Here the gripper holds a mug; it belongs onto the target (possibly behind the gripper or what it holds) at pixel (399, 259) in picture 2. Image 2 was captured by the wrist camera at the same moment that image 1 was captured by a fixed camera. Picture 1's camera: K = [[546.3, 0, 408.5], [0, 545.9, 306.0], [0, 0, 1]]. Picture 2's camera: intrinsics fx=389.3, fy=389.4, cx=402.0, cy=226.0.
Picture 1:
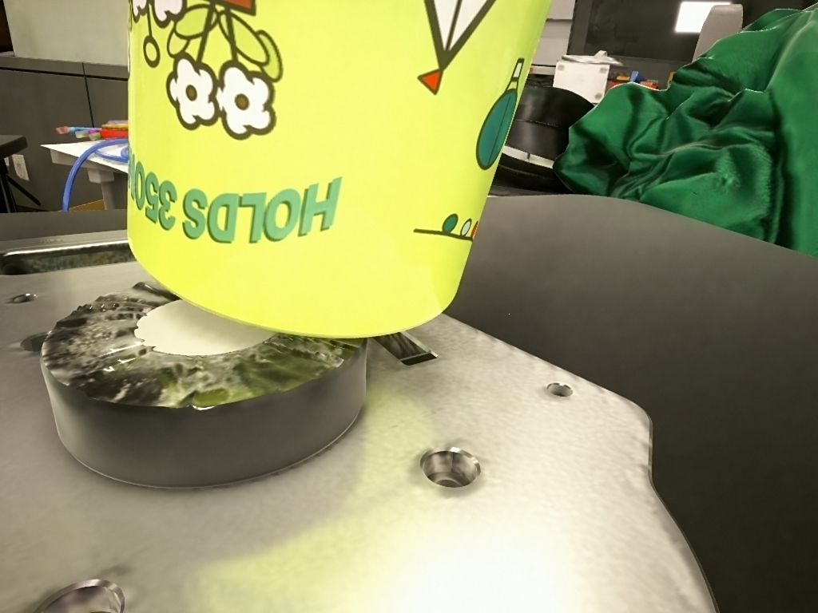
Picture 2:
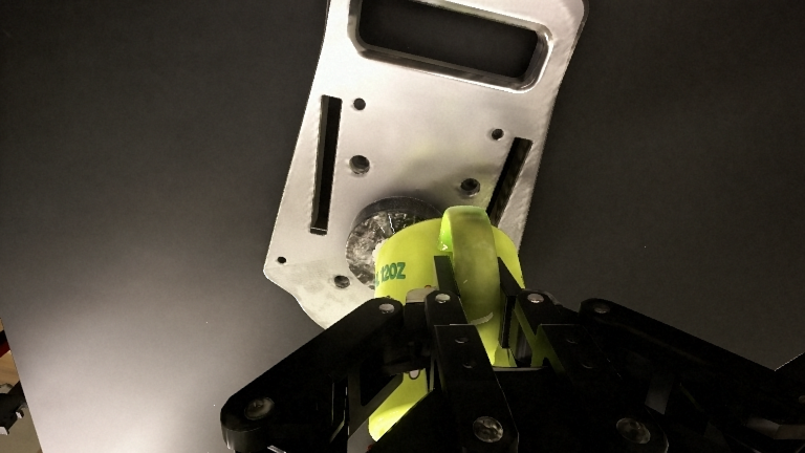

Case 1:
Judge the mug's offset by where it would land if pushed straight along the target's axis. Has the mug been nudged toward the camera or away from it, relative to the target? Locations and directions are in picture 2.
Toward it
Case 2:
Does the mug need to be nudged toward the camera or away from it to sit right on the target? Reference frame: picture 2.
Away from it
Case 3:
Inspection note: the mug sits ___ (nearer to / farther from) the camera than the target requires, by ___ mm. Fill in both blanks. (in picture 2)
Nearer to, 6 mm
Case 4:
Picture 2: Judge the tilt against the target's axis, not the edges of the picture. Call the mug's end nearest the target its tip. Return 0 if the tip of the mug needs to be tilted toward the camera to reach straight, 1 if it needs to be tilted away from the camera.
1
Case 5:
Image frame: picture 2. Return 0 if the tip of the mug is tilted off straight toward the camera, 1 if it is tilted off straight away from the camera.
0
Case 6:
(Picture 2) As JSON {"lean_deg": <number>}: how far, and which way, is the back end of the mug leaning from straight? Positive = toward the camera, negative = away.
{"lean_deg": -12.7}
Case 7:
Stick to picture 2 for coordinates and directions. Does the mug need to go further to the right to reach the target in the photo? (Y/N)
N
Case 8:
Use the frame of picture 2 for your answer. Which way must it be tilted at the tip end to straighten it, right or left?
right
